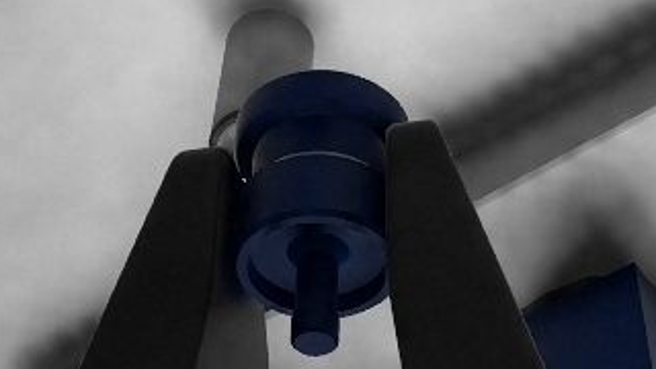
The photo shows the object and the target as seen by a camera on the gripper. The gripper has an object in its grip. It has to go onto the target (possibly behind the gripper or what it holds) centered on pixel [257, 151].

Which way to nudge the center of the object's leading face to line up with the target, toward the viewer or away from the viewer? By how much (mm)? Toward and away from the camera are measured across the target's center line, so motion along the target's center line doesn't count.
4.4 mm away

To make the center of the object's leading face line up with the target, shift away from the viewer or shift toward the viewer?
away

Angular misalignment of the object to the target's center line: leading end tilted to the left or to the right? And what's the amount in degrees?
2 degrees left

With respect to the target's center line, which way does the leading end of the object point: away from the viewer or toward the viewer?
toward

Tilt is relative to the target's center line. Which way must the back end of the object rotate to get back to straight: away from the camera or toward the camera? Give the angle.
Toward the camera, 11°
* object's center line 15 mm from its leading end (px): (317, 268)
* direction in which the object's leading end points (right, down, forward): [0.03, -0.74, 0.67]
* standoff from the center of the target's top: 2.0 mm
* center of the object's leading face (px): (323, 129)
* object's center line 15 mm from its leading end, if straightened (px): (314, 240)
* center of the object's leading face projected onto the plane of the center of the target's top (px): (324, 115)
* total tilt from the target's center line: 11 degrees
